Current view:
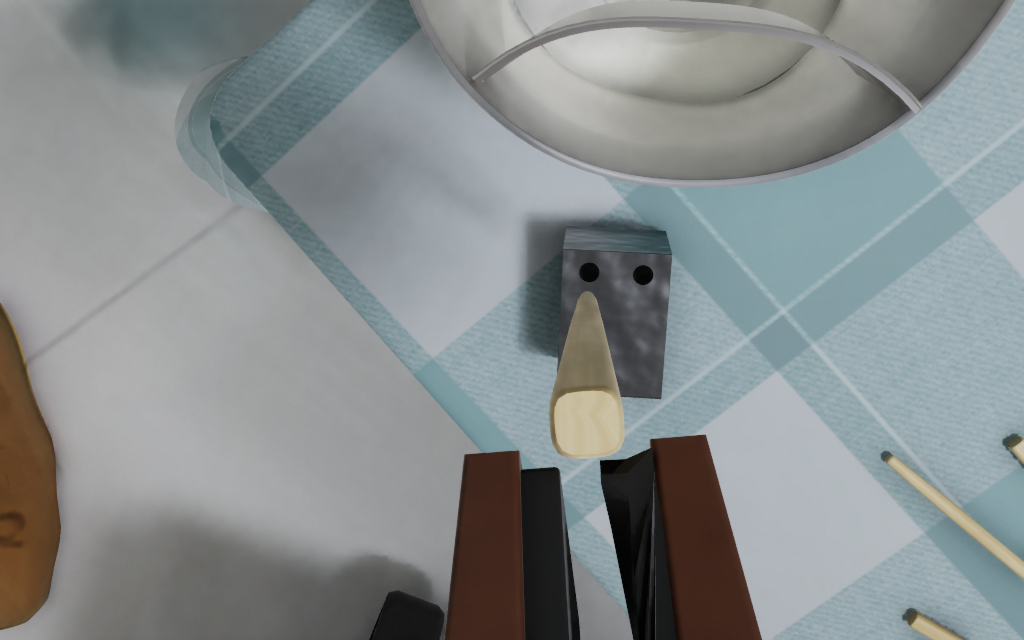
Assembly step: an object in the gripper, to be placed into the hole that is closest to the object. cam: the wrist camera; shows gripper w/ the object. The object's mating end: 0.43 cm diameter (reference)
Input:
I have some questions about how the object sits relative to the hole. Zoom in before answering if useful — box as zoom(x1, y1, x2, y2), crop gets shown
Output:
zoom(510, 230, 640, 360)
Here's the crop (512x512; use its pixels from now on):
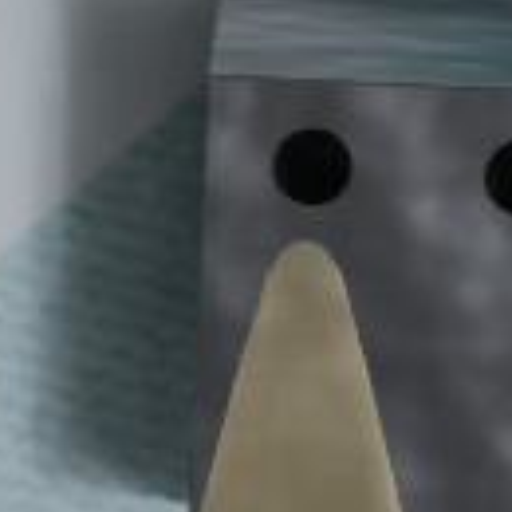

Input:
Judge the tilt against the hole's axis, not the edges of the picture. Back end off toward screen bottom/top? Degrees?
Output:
Toward screen top, 12°

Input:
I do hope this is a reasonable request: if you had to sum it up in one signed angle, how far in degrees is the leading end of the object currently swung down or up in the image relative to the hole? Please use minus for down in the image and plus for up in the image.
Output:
-12°

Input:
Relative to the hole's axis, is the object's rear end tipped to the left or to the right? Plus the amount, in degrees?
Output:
0°

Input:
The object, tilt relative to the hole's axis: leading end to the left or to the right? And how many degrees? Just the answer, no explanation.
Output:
0°

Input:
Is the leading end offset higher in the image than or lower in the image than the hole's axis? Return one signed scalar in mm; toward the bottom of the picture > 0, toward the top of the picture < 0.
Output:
-2

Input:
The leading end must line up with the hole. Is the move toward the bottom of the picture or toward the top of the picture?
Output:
down
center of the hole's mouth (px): (312, 167)
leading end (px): (304, 266)
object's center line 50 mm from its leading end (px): (304, 306)
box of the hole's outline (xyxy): [272, 128, 352, 205]
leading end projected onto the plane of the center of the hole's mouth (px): (309, 145)
